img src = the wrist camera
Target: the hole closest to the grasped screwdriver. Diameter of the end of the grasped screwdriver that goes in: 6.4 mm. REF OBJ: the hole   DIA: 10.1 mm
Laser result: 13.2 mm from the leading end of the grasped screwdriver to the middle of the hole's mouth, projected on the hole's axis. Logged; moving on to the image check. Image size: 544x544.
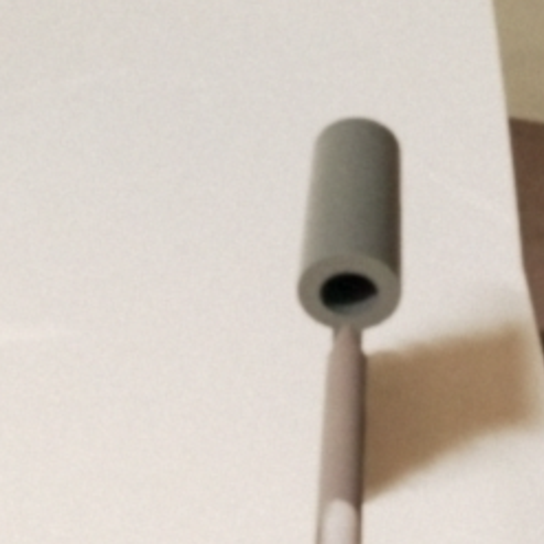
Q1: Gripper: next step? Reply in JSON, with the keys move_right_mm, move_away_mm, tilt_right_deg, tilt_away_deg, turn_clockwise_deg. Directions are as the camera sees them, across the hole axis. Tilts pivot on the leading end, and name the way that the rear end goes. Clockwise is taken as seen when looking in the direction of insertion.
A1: {"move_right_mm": -0.1, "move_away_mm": 3.7, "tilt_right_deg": 0, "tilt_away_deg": 2, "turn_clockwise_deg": 0}
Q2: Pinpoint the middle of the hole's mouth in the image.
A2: [349, 294]
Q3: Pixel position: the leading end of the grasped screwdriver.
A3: [348, 328]
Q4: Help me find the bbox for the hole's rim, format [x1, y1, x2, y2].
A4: [319, 271, 379, 316]
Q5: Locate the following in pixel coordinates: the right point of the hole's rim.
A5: [379, 296]
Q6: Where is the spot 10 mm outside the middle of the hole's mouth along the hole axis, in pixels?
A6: [347, 332]
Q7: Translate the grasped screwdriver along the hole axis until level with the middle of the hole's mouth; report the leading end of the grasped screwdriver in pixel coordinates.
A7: [350, 278]
